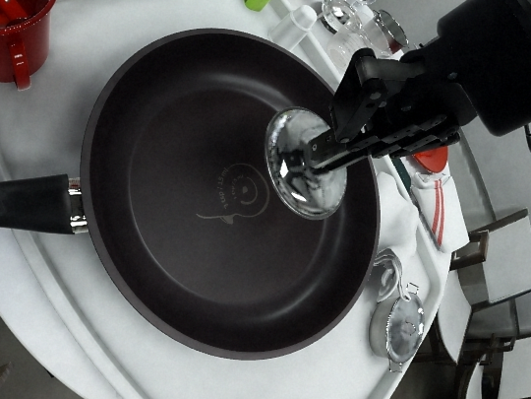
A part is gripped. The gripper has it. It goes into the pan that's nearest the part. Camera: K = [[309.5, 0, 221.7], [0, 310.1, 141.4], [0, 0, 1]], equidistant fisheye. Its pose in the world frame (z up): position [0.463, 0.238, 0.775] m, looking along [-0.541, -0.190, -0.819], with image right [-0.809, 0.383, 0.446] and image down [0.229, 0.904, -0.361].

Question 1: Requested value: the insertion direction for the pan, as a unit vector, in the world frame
[0.00, 0.00, -1.00]

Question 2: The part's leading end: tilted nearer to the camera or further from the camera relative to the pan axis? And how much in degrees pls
nearer, 2°

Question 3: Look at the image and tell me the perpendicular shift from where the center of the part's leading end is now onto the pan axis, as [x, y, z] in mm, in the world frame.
[14.0, -3.4, 0.0]

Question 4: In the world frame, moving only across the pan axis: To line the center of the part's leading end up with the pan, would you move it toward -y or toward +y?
-y

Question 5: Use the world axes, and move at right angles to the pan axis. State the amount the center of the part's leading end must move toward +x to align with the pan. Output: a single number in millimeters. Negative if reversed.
14

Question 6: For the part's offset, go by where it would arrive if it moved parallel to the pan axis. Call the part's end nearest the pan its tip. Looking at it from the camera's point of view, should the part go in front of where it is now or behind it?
front

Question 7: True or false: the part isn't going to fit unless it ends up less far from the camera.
True

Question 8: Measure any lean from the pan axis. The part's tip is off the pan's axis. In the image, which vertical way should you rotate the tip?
Down

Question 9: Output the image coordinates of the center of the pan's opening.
[270, 174]

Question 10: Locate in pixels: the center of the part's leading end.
[309, 161]

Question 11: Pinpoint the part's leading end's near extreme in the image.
[269, 181]

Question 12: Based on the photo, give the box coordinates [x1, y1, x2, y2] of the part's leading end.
[262, 107, 345, 219]

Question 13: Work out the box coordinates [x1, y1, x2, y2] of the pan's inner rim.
[90, 34, 375, 351]

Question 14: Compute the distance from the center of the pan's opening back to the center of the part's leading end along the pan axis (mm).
35 mm

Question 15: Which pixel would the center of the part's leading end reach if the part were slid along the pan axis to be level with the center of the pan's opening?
[283, 173]

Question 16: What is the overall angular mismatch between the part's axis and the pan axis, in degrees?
5°

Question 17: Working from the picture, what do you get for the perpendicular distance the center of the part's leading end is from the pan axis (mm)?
14 mm
